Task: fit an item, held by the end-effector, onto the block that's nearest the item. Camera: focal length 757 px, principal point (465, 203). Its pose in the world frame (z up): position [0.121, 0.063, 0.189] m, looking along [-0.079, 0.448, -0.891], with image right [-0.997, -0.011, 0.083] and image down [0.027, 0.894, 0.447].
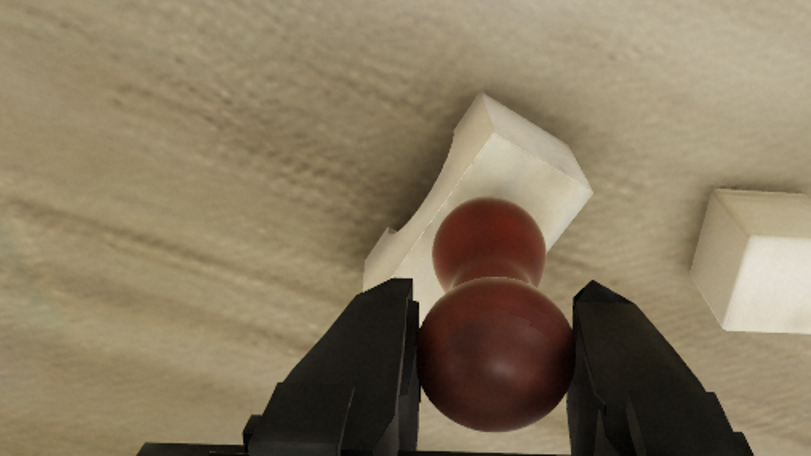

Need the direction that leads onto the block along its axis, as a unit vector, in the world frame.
[0.00, 0.00, -1.00]

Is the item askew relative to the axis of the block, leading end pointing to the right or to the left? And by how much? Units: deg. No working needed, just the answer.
4° right

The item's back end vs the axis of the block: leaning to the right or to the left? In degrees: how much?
4° left

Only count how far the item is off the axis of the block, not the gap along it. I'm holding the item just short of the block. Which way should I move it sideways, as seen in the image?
Left.

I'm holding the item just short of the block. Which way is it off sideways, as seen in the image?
Right.

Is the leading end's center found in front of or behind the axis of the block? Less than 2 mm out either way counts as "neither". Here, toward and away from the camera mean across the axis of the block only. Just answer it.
in front

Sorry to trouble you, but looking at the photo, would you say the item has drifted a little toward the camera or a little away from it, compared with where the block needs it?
toward

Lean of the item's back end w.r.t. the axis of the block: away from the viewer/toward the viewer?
toward

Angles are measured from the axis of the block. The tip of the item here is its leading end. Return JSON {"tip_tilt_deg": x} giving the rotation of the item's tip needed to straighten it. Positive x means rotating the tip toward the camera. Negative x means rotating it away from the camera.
{"tip_tilt_deg": 6}
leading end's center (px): (488, 241)
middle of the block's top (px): (473, 259)
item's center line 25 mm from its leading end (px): (491, 293)
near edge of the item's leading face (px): (479, 194)
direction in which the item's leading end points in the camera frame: [0.00, -0.37, 0.93]
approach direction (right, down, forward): [-0.08, -0.45, 0.89]
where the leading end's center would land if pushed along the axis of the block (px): (484, 225)
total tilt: 7°
